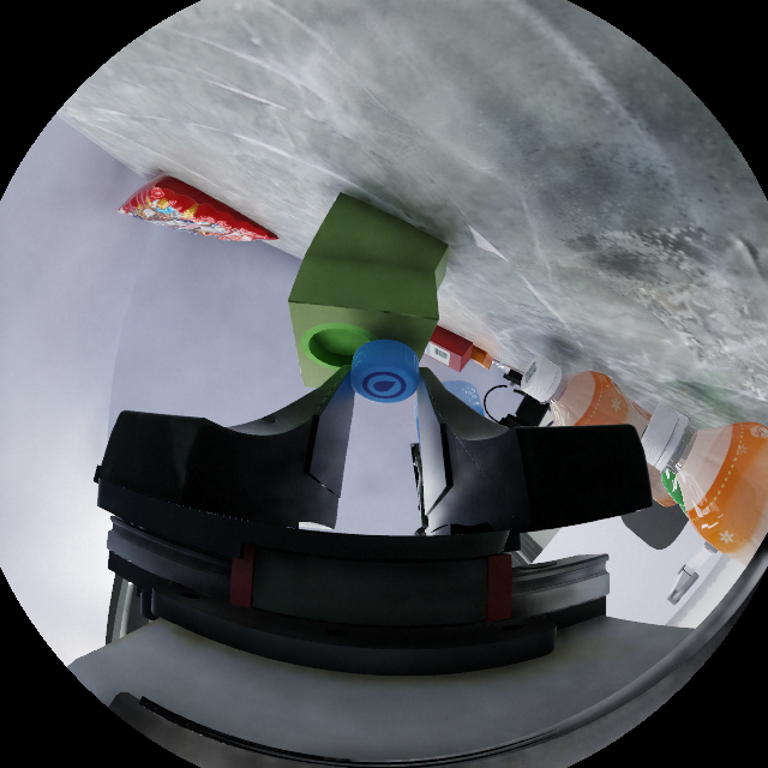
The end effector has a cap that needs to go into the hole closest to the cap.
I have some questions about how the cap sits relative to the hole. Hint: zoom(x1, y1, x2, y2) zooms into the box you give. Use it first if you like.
zoom(270, 240, 520, 490)
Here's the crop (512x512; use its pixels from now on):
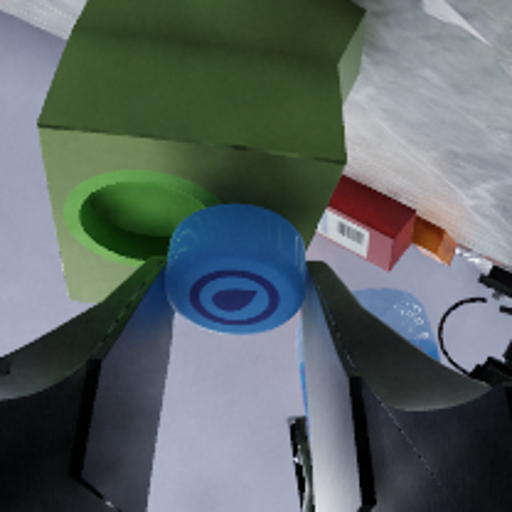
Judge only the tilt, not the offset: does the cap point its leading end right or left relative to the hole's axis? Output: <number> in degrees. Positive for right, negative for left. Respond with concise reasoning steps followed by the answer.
Leading end at (237, 253)
10 mm back along its center line: (235, 285)
If it were straight, that would be at (235, 289)
The difference has a component of 1.0 px left
At about 4.27 px/mm, that's 1.0 / 4.27 = 0.2 mm
Its back end leans asin(0.2 / 10) = 1° that way, so its leading end points right
Answer: 1
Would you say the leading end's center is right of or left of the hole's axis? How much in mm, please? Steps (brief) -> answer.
Leading end at (237, 253), hole at (147, 225)
Gap along the axis ≈ 5.1 mm
Pushed straight in, it lands at (238, 236)
Its miss has a component of 91.9 px right
Scale that way ≈ 4.06 px/mm
Offset = 91.9 / 4.06 = 22.6 mm
Answer: 22.6 mm right
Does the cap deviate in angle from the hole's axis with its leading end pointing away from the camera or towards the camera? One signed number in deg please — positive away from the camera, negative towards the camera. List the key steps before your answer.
If it were straight, the cap would be seen about 58° from end-on
It's seen about 48° from end-on
Its back end leans 58 - 48 = 10° towards the camera, so its leading end points away from the camera
Answer: 10
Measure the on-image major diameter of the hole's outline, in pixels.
138
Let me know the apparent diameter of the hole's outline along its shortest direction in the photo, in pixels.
78
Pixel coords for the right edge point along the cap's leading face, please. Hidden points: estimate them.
(303, 262)
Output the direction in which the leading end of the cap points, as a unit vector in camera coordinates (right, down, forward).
[0.05, -0.78, 0.62]
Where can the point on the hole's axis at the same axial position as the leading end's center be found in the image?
(144, 242)
